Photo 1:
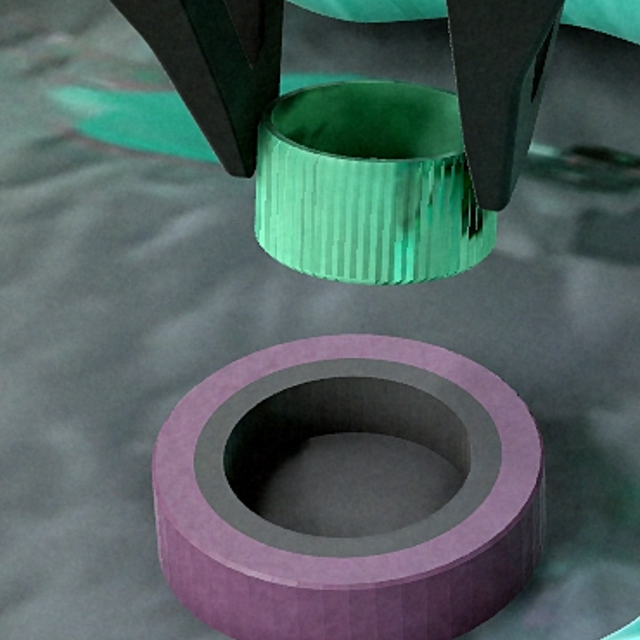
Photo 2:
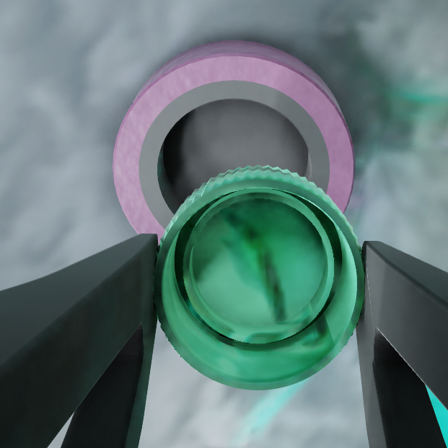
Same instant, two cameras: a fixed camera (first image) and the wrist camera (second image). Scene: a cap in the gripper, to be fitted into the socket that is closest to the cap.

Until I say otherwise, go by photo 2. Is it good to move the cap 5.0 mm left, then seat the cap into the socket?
No. Tilt the cap's back end 16 deg away from the camera, pivoting on its leading end. Then make that move, and push it straight in.
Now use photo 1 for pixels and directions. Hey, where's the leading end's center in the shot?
(375, 241)
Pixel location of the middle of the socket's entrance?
(347, 455)
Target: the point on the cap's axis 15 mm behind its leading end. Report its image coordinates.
(379, 134)
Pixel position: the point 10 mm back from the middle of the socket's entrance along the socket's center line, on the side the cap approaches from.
(345, 399)
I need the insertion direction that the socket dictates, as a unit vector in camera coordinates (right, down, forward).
[0.05, 0.76, 0.65]
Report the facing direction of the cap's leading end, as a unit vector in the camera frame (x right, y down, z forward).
[-0.02, 0.91, 0.42]
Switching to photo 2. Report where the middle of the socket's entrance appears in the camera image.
(234, 172)
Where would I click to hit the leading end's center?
(258, 257)
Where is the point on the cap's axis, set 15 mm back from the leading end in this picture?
(259, 281)
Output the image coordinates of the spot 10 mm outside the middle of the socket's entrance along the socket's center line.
(233, 191)
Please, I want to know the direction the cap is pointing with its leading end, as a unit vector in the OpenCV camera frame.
[-0.03, -0.01, 1.00]
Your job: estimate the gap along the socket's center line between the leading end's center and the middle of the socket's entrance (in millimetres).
37.5 mm
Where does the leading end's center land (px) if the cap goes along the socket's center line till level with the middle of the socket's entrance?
(257, 172)
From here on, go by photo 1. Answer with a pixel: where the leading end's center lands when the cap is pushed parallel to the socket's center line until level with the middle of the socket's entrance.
(383, 459)
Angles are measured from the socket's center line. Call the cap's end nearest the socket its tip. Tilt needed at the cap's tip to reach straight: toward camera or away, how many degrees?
Away, 16°
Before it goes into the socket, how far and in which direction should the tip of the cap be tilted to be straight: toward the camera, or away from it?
16° away from the camera
